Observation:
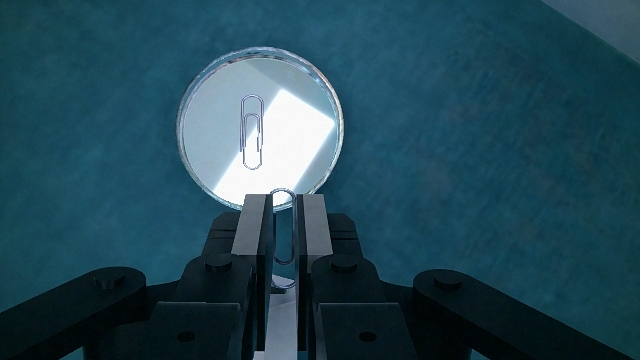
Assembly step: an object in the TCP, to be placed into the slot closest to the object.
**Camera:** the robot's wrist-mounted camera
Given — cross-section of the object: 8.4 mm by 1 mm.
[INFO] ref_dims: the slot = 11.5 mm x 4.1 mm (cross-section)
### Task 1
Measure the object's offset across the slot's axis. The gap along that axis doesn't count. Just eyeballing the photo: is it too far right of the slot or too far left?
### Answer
It's too far right.
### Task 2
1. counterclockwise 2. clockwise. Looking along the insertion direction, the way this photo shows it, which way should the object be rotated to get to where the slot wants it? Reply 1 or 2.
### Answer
1
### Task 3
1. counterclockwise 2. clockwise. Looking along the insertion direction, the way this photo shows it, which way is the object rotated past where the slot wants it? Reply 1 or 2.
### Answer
2
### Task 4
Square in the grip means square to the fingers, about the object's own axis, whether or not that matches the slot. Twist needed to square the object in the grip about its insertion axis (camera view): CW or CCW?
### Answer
CCW
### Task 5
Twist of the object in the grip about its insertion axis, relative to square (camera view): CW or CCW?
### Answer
CW
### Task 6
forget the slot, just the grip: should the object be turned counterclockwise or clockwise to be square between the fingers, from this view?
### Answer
counterclockwise
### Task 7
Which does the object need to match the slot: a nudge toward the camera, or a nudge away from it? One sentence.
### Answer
It needs a nudge away from the camera.
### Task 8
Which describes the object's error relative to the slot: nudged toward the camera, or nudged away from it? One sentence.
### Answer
It's nudged toward the camera.
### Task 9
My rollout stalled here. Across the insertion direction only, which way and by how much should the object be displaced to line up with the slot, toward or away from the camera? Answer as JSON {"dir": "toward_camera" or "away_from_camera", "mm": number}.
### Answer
{"dir": "away_from_camera", "mm": 1.8}
